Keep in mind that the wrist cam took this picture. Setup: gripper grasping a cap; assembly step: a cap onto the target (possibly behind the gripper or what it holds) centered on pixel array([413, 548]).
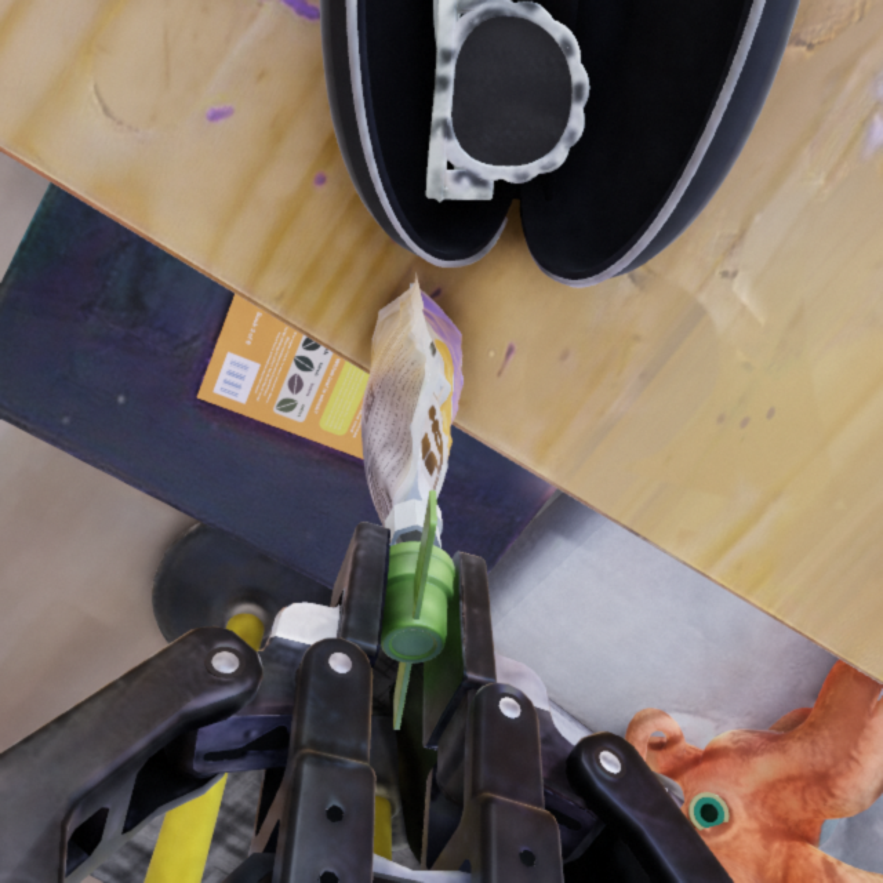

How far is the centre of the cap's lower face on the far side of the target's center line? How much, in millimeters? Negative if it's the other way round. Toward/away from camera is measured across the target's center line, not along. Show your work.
Leading end at [412, 569], target at [413, 548]
Gap along the axis ≈ 7.5 mm
Pushed straight on, it lands at [411, 550]
Its miss has a component of 1.6 px away from the camera
Scale that way ≈ 3.81 px/mm
Offset = 1.6 / 3.81 = 0.4 mm
=> 0.4
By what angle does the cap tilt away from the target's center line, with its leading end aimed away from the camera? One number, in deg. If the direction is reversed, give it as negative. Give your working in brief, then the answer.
If it were straight, the cap would be seen about 33° from end-on
It's seen about 49° from end-on
Its tail end leans 49 - 33 = 16° away from the camera, so its leading end points towards the camera
=> -16
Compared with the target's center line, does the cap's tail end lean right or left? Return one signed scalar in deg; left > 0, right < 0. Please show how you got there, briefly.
Leading end at [412, 569]
20 mm back along its center line: [413, 645]
If it were straight, that would be at [417, 625]
The difference has a component of 5.2 px left
At about 5.1 px/mm, that's 5.2 / 5.1 = 1.0 mm
Its tail end leans asin(1.0 / 20) = 3° that way, so its leading end points right
=> 3
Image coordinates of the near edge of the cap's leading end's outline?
[409, 540]
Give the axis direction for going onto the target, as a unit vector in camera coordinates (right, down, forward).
[-0.07, -0.40, 0.91]
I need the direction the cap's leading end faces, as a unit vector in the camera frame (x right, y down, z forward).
[-0.04, -0.64, 0.77]
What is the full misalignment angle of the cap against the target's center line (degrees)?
16 degrees
